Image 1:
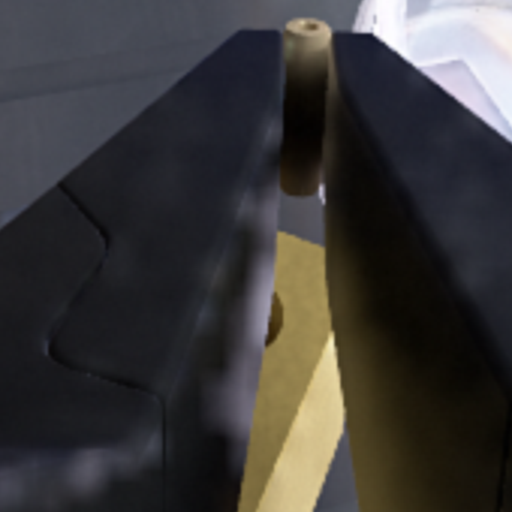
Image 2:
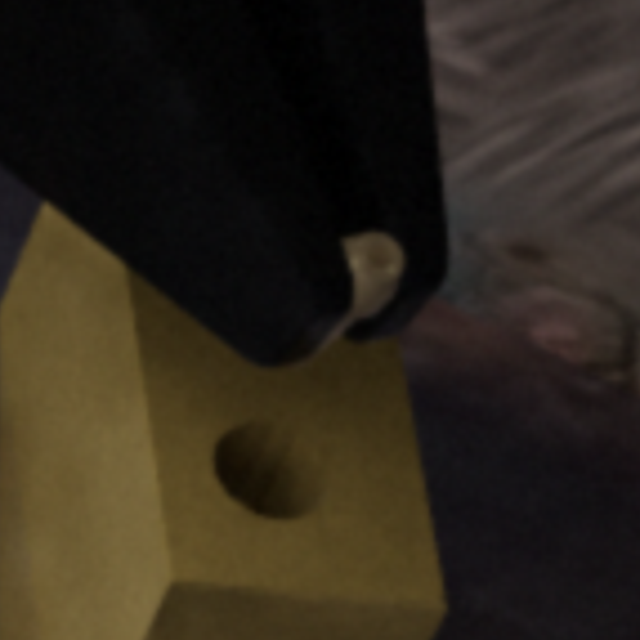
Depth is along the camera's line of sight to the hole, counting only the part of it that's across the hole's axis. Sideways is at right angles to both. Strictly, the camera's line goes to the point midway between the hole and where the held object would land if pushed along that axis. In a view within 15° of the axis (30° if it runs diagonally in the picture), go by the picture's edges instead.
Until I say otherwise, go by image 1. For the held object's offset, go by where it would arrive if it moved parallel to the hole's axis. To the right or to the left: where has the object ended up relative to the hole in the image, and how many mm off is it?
To the right, 5.1 mm
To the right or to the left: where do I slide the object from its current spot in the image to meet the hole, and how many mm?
To the left, 5.1 mm
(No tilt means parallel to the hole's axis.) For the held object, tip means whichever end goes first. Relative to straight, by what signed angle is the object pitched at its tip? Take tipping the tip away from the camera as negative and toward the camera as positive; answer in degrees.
+16°
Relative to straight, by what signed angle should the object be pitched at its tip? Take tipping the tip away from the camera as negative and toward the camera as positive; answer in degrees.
-16°
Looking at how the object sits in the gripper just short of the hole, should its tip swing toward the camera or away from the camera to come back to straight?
Its tip should swing 16° away from the camera.
